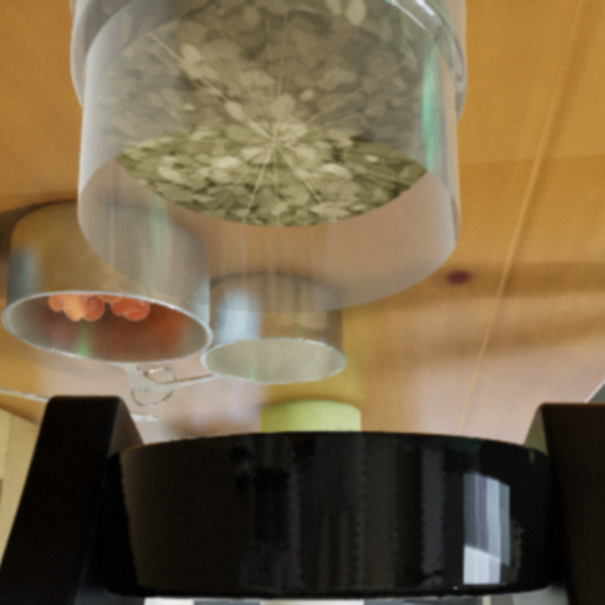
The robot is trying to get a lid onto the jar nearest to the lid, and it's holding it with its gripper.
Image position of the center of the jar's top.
(274, 141)
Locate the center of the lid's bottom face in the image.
(329, 466)
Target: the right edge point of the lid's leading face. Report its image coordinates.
(537, 466)
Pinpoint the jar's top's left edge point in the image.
(101, 138)
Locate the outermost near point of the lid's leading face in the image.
(340, 429)
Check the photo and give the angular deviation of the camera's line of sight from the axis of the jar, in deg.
56
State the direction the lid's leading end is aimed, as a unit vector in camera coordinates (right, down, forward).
[-0.01, -0.99, 0.12]
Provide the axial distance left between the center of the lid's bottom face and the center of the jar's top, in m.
0.035
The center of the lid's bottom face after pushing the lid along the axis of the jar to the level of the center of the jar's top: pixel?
(325, 162)
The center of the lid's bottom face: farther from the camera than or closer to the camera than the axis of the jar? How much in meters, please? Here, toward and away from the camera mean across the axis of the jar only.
0.004 m farther
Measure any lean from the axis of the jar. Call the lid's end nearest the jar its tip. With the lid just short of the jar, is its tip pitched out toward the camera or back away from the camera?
Out toward the camera
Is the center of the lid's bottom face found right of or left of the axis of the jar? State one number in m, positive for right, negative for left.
0.006
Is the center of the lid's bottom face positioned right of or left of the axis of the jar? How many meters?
0.006 m right
